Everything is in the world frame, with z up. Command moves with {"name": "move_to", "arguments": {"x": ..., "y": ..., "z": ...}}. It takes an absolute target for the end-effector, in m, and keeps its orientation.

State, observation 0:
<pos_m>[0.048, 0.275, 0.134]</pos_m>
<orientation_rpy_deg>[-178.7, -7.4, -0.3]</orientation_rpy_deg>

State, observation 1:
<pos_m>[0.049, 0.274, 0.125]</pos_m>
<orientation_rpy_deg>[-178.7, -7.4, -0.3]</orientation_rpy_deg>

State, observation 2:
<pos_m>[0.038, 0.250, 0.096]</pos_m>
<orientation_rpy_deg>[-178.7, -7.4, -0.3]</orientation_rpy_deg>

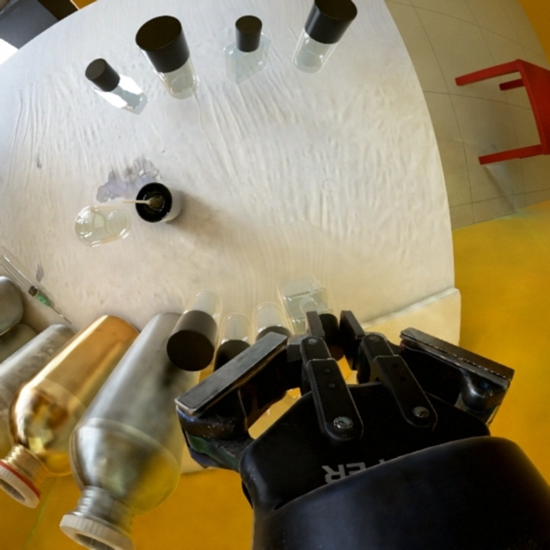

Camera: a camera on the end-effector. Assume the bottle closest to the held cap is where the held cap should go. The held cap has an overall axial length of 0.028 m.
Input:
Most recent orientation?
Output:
[-178.7, -7.4, -0.3]
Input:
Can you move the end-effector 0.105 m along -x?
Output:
{"name": "move_to", "arguments": {"x": -0.067, "y": 0.250, "z": 0.096}}
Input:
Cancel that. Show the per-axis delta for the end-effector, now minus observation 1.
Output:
[-0.011, -0.024, -0.029]
